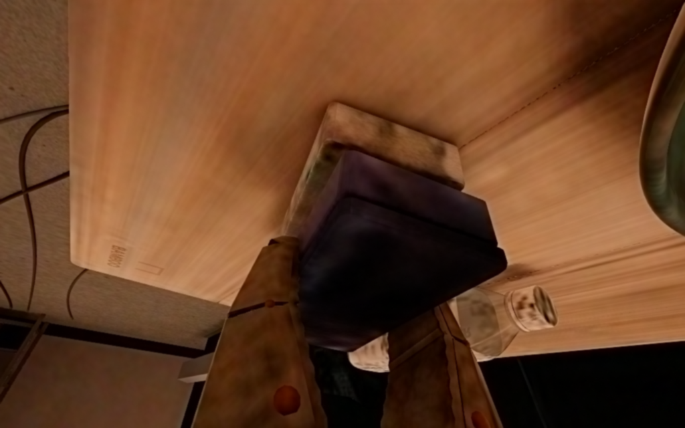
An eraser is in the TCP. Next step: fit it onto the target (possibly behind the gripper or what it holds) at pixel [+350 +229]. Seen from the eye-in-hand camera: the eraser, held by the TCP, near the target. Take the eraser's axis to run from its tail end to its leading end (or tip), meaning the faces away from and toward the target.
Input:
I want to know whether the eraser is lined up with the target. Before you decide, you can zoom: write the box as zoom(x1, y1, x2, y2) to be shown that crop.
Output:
zoom(250, 20, 580, 350)
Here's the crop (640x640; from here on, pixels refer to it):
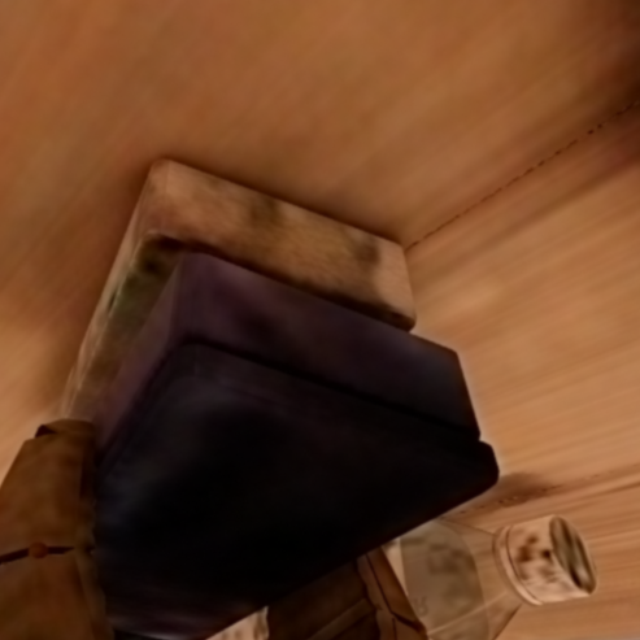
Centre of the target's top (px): [195, 406]
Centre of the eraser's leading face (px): [195, 456]
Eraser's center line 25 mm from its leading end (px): [188, 546]
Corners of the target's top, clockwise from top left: [145, 227], [428, 322], [221, 498], [46, 459]
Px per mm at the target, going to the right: 3.7
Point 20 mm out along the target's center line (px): [191, 474]
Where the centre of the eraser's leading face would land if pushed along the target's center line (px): [197, 415]
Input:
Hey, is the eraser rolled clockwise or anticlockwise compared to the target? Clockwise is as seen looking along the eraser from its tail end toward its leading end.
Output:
Clockwise
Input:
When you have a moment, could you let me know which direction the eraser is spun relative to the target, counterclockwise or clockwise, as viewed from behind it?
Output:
Clockwise
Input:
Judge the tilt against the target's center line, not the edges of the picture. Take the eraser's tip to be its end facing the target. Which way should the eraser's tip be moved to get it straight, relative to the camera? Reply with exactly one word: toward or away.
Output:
toward
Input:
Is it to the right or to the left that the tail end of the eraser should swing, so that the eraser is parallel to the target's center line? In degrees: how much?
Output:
Right, 0.6°
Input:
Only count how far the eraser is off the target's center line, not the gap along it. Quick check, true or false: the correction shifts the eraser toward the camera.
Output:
True
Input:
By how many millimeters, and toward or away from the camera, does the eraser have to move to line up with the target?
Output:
5 mm toward the camera.
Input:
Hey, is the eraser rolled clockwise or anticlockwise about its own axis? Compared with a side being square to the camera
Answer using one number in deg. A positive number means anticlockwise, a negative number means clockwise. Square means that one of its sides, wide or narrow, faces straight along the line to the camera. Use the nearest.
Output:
-21.6
